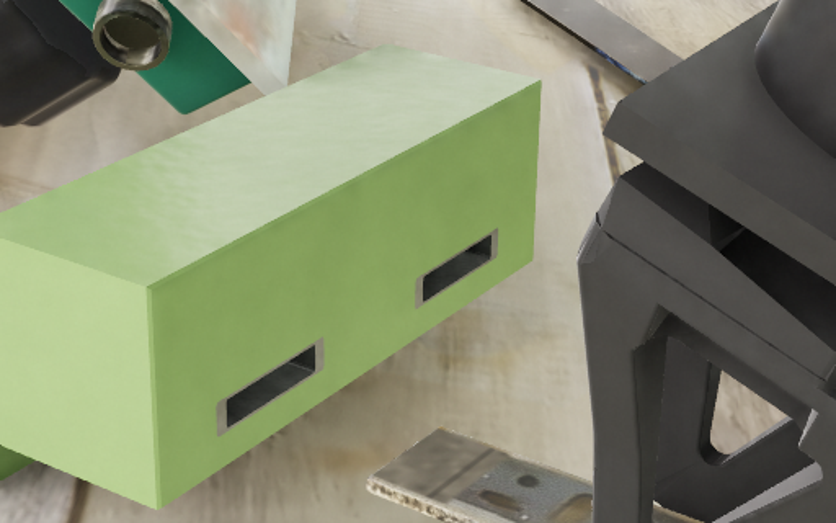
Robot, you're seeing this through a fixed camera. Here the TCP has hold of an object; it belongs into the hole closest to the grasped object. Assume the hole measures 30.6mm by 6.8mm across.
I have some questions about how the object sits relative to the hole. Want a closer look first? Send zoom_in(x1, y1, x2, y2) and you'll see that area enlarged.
zoom_in(160, 53, 630, 523)
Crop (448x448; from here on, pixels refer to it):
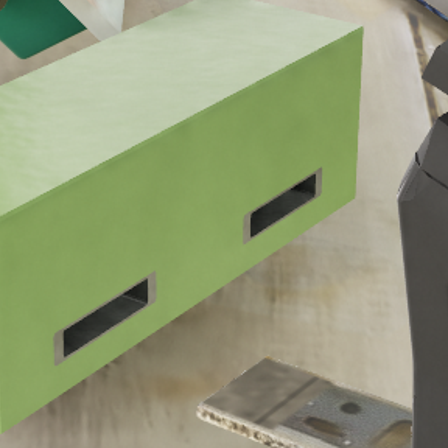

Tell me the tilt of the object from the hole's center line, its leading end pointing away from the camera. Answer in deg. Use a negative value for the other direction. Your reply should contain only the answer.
0

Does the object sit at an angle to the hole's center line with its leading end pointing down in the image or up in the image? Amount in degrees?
up, 1°

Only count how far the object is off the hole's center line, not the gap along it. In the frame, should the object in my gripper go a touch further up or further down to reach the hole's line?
up

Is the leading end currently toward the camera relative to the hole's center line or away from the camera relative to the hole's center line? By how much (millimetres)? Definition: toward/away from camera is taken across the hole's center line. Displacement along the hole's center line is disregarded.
away, 4.9 mm

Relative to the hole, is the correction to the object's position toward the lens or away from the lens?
Toward the lens
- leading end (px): x=232, y=385
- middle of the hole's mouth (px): x=106, y=317
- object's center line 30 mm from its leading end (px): x=351, y=431
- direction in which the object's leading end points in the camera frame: [-0.83, -0.26, 0.49]
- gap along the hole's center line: 33.1 mm
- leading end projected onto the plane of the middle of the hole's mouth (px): x=110, y=341
